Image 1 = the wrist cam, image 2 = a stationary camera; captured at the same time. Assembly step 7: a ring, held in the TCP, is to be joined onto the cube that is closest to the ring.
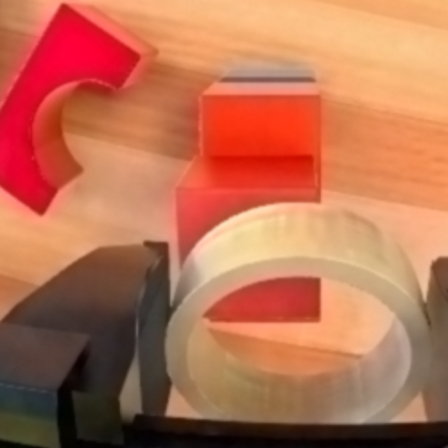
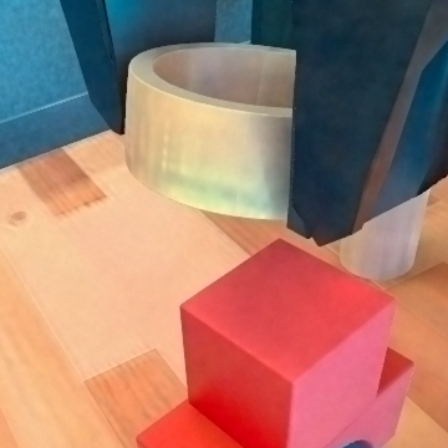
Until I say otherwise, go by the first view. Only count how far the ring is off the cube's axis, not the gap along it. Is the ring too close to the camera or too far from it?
Too close
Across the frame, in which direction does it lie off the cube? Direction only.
right
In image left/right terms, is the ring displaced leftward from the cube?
No
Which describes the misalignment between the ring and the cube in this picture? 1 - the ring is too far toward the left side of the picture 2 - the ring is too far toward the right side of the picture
2
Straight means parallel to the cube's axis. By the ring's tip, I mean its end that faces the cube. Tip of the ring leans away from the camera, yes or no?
No
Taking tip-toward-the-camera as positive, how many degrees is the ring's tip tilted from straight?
14 degrees
